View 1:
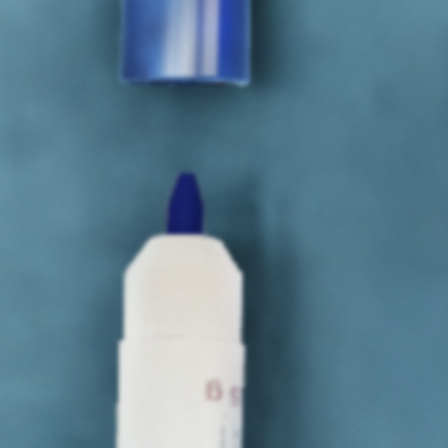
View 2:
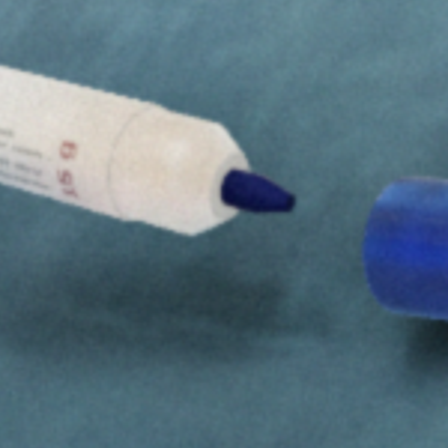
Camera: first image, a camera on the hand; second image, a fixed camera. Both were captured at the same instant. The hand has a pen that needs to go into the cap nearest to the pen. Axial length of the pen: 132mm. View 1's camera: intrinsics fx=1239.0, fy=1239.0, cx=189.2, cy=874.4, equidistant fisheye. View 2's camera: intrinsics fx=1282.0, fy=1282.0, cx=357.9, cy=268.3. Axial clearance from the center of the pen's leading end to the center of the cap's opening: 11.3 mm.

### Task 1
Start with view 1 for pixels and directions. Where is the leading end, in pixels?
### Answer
[186, 174]
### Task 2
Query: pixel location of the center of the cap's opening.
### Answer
[184, 82]
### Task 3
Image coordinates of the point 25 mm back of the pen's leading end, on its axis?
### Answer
[180, 384]
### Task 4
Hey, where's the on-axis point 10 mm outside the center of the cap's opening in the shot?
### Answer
[182, 162]
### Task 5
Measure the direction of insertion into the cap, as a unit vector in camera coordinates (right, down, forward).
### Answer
[0.02, -0.83, -0.56]
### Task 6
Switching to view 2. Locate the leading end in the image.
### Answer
[290, 203]
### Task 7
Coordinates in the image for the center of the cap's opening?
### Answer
[404, 244]
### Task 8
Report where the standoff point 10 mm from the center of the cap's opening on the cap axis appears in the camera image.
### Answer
[335, 236]
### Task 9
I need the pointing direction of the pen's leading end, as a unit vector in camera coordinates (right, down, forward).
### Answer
[0.87, 0.25, -0.42]
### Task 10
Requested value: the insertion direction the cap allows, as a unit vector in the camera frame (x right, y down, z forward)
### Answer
[0.77, 0.11, -0.63]
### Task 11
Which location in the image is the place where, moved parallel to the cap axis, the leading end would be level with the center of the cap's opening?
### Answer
[369, 211]
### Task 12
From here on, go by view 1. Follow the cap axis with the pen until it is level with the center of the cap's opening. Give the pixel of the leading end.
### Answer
[188, 80]
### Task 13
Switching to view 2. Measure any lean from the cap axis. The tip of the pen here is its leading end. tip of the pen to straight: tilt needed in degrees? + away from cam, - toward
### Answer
-13.7°
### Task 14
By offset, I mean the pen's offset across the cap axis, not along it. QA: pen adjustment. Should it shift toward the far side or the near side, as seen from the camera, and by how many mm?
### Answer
Far side, 6.7 mm
